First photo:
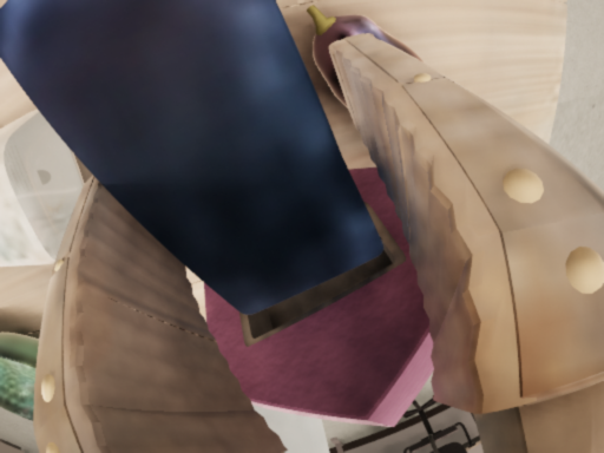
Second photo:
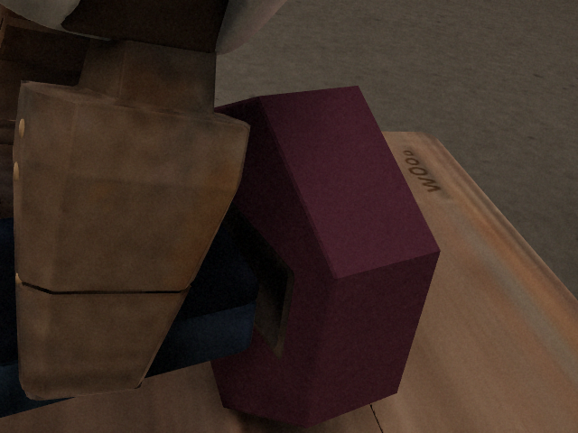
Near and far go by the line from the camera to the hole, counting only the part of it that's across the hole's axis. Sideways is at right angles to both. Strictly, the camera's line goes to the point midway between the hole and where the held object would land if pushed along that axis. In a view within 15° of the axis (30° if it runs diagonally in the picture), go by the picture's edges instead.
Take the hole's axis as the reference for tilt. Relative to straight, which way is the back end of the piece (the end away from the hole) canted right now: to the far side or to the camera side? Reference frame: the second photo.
Far side
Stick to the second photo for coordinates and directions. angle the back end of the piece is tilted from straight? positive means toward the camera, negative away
-3.6°
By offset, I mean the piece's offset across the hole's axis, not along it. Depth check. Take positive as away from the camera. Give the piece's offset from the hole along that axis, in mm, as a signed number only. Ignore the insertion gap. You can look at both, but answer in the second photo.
+2.4
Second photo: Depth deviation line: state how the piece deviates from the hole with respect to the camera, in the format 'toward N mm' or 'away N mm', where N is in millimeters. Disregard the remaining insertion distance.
away 2.4 mm
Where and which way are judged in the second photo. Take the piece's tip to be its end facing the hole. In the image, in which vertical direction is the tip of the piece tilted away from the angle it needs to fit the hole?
Down
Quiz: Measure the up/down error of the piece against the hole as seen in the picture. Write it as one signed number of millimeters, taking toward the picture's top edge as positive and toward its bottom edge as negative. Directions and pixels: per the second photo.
-0.8 mm
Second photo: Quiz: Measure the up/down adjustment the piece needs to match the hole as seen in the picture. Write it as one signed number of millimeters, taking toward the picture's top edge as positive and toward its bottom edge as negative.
+0.8 mm
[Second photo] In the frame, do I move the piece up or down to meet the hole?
up
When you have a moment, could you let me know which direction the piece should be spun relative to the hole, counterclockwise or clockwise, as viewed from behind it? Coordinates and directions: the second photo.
Counterclockwise
